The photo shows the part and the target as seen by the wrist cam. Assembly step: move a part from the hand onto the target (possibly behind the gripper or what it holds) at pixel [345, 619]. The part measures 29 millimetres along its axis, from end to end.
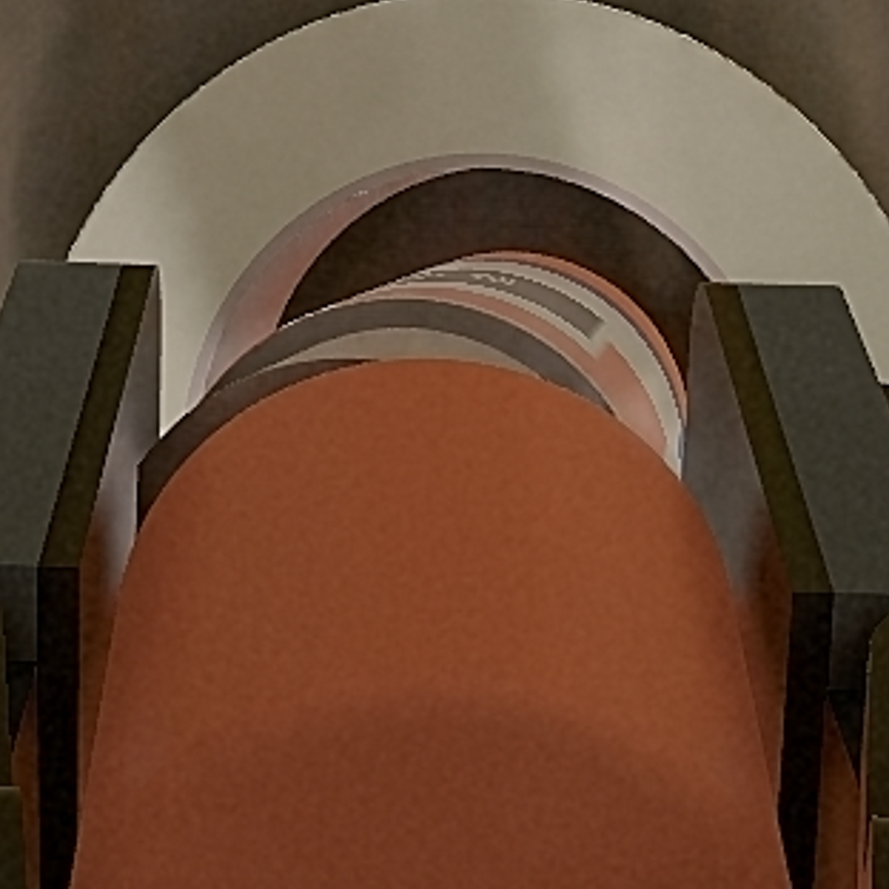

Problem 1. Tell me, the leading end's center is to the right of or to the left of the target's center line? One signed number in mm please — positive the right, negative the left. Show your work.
Leading end at [424, 645], target at [345, 619]
Gap along the axis ≈ 6.2 mm
Pushed straight on, it lands at [439, 623]
Its miss has a component of 93.2 px to the right
Scale that way ≈ 21.81 px/mm
Offset = 93.2 / 21.81 = 4.3 mm
So: 4.3

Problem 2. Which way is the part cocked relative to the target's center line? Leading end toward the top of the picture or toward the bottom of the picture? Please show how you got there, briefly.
Leading end at [424, 645]
10 mm back along its center line: [426, 760]
If it were straight, that would be at [399, 683]
The difference has a component of 79.7 px toward the bottom of the picture
At about 24.93 px/mm, that's 79.7 / 24.93 = 3.2 mm
Its rear end leans asin(3.2 / 10) = 19° that way, so its leading end points toward the top of the picture
So: Up

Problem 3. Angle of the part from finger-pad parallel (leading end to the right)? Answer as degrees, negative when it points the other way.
0
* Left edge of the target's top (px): [87, 614]
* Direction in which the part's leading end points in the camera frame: [0.02, -0.27, 0.96]
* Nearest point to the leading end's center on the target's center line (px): [327, 640]
